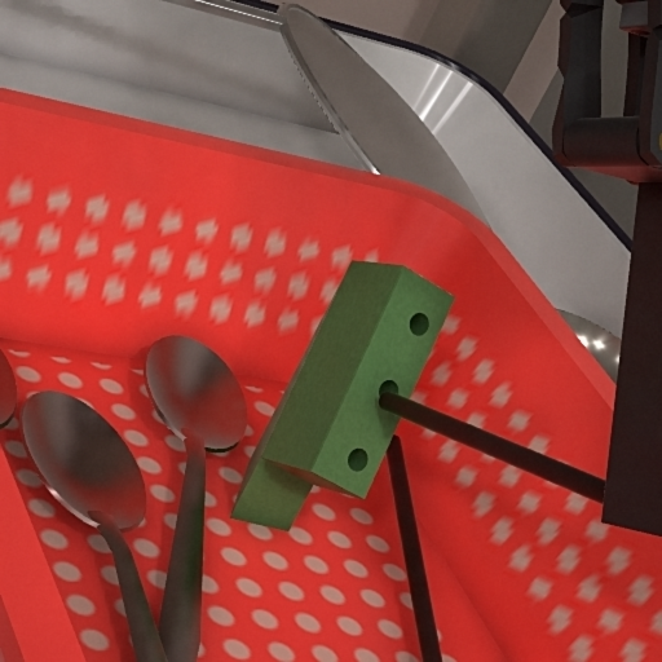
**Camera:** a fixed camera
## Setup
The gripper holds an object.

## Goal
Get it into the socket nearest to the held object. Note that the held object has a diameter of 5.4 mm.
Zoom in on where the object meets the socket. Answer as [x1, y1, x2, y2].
[330, 340, 460, 470]
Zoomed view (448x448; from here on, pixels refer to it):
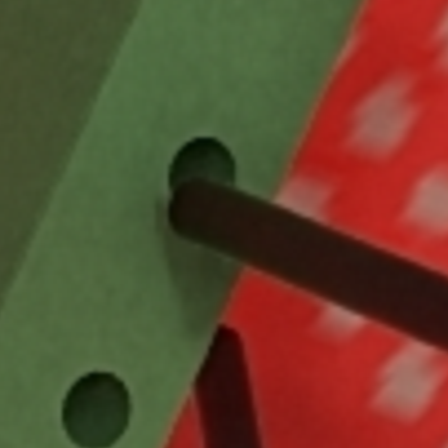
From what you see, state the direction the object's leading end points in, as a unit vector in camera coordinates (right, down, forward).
[-0.49, -0.19, 0.85]
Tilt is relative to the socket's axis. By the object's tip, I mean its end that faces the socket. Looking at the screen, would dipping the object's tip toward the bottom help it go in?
Yes
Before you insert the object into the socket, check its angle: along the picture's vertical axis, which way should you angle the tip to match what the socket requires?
Down
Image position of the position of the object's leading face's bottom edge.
(186, 241)
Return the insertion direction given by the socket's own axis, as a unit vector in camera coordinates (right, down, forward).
[-0.51, -0.08, 0.86]
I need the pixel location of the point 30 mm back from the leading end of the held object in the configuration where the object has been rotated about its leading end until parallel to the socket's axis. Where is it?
(411, 253)
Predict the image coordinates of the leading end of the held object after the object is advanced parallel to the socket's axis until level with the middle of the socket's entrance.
(176, 203)
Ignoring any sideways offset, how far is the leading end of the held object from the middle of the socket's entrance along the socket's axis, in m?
0.0028 m
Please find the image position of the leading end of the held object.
(195, 207)
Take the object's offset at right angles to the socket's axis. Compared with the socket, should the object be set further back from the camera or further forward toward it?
Further back
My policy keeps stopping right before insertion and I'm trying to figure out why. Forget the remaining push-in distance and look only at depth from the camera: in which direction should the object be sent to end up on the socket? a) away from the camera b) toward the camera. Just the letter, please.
a
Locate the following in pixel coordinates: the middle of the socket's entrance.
(202, 177)
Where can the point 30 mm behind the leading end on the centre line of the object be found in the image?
(405, 296)
